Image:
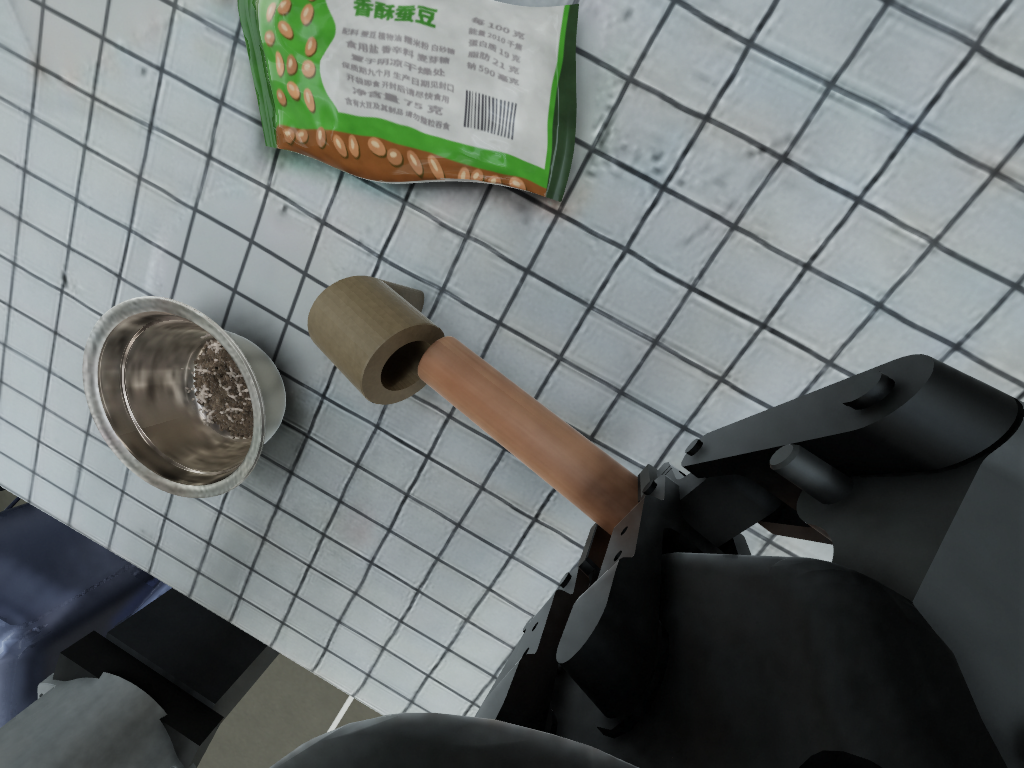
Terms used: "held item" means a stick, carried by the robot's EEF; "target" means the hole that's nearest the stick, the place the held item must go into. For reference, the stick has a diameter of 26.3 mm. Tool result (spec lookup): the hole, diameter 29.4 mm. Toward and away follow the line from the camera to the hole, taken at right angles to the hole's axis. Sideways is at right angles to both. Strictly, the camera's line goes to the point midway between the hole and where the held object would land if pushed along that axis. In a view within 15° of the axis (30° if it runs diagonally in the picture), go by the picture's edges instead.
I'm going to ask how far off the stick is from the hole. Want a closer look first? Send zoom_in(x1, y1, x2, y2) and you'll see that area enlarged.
zoom_in(360, 230, 660, 530)
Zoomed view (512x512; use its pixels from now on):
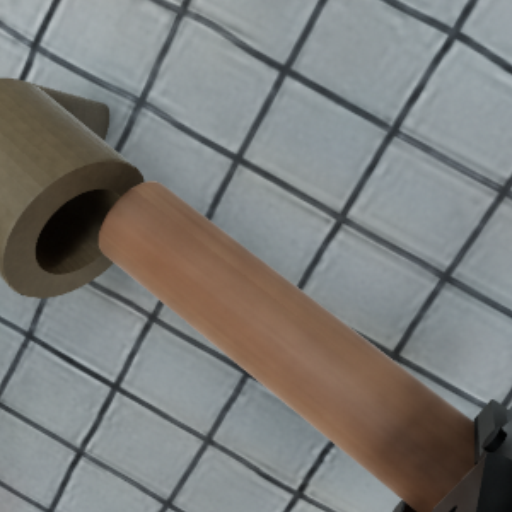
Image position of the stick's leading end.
x=129, y=215
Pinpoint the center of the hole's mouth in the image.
x=82, y=233
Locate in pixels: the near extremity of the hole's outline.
x=55, y=211
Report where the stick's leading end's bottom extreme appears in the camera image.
x=99, y=249
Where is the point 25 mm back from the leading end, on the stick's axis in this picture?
x=194, y=267
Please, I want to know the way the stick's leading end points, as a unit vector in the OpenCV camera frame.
[-0.78, -0.60, 0.19]
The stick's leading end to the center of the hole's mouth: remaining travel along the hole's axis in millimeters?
4.4 mm
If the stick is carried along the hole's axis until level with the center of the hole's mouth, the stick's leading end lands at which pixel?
x=119, y=207
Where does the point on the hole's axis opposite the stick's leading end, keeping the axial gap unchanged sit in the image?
x=92, y=242
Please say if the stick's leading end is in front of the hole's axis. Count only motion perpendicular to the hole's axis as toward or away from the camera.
No
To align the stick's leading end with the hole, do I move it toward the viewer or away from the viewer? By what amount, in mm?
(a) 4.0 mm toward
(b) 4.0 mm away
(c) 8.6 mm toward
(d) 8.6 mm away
a
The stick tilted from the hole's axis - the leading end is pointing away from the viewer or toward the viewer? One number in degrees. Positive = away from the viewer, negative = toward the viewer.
-8
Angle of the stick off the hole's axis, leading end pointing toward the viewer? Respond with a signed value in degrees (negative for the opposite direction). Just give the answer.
8
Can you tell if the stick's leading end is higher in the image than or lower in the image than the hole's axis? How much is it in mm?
Higher, 12.5 mm
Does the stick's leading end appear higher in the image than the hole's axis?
Yes
